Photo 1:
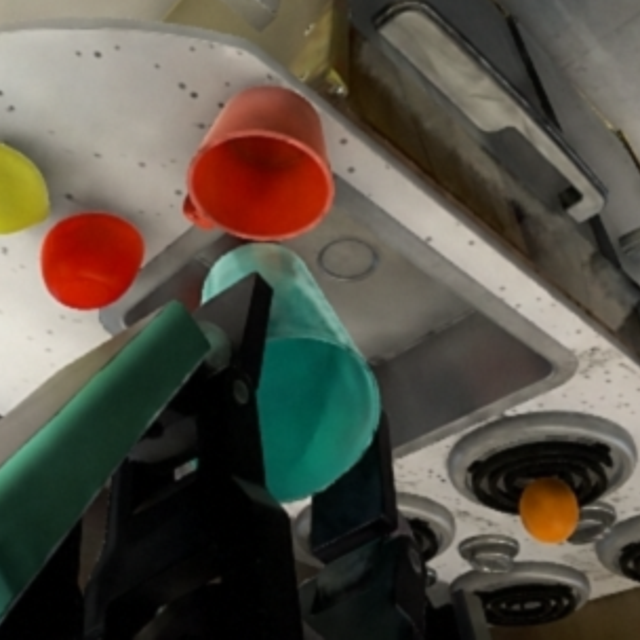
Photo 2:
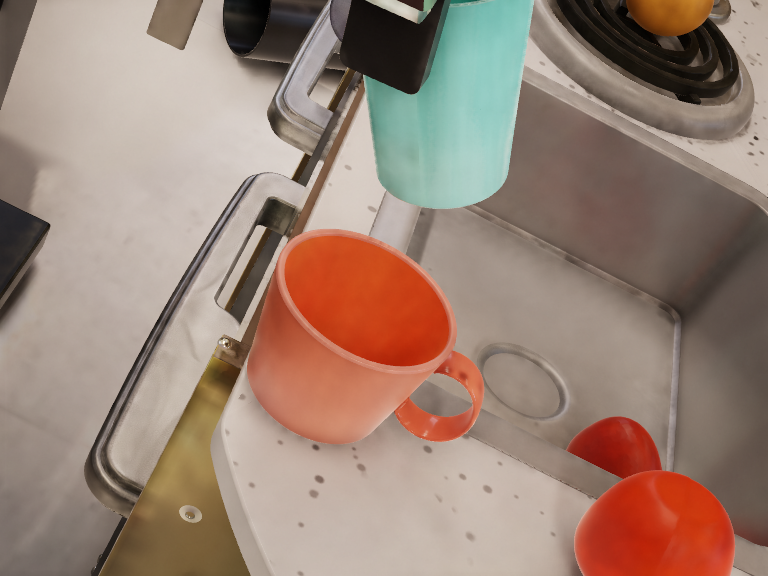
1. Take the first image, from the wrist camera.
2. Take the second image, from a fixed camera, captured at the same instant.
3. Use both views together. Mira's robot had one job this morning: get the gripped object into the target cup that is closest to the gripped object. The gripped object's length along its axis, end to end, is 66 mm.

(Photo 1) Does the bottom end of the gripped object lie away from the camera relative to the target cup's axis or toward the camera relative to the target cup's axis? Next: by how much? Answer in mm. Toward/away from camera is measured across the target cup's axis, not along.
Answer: 3.2 mm away

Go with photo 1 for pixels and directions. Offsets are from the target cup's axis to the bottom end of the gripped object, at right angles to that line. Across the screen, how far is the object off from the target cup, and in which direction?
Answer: 4.7 mm to the right

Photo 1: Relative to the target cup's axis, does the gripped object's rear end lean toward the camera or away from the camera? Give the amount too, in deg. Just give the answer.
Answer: 24° toward
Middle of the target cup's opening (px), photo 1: (260, 190)
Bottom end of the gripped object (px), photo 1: (257, 291)
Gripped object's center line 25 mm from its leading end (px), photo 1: (266, 331)
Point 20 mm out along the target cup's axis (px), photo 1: (254, 226)
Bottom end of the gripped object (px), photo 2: (442, 171)
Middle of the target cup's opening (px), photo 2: (369, 296)
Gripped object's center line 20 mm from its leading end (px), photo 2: (442, 111)
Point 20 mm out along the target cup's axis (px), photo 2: (398, 249)
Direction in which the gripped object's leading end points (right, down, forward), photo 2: [0.02, 0.77, 0.64]
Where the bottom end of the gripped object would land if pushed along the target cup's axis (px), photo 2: (373, 285)
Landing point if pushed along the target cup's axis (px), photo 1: (271, 197)
